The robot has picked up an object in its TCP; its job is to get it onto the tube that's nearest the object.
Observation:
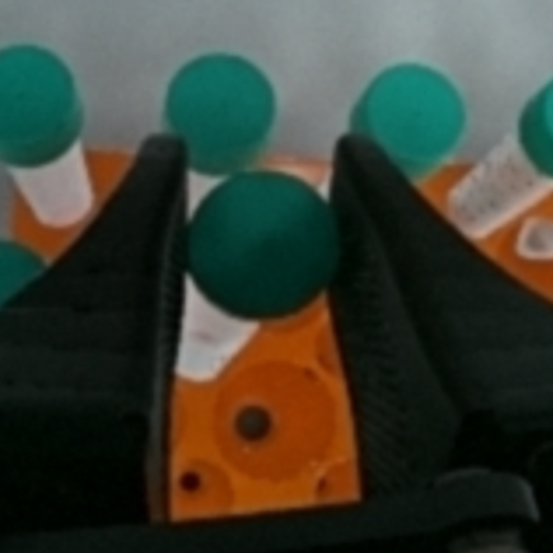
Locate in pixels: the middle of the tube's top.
(216, 299)
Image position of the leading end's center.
(260, 248)
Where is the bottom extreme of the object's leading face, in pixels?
(259, 323)
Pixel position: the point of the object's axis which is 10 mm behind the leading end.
(263, 244)
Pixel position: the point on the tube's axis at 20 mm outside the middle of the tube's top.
(225, 276)
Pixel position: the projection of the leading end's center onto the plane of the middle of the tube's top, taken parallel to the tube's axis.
(245, 276)
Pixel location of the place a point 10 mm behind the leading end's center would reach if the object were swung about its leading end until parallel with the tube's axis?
(268, 231)
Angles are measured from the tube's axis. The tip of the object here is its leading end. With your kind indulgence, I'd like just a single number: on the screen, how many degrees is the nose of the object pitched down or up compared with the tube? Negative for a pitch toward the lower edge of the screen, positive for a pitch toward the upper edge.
+10°
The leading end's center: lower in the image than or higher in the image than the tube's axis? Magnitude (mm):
Higher, 4 mm
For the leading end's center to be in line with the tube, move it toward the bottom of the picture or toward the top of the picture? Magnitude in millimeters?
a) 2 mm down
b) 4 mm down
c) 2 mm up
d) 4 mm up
b
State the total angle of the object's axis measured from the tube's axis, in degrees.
11°
